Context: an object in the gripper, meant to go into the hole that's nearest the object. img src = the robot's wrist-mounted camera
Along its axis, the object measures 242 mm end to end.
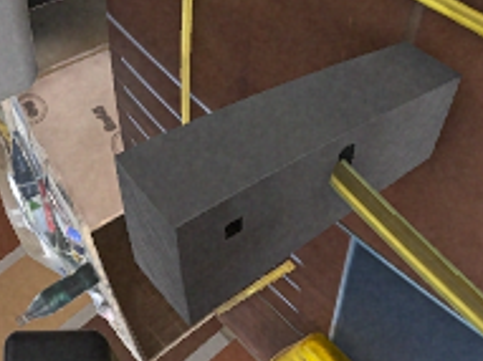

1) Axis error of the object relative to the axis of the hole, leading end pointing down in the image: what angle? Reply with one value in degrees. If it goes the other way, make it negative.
-7

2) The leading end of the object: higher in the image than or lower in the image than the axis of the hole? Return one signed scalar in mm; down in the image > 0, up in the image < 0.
4.1

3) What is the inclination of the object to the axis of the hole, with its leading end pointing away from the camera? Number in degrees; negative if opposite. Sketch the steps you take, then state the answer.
If it were straight, the object would be seen about 65° from end-on
It's seen about 64° from end-on
Its back end leans 65 - 64 = 1° towards the camera, so its leading end points away from the camera
=> 1

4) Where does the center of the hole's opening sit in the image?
(344, 161)

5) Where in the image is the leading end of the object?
(337, 172)

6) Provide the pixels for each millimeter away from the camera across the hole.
1.4

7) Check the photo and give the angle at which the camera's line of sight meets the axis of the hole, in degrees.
65 degrees

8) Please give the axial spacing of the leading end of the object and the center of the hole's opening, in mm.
1.3 mm

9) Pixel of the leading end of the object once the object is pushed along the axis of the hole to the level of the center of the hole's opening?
(334, 170)
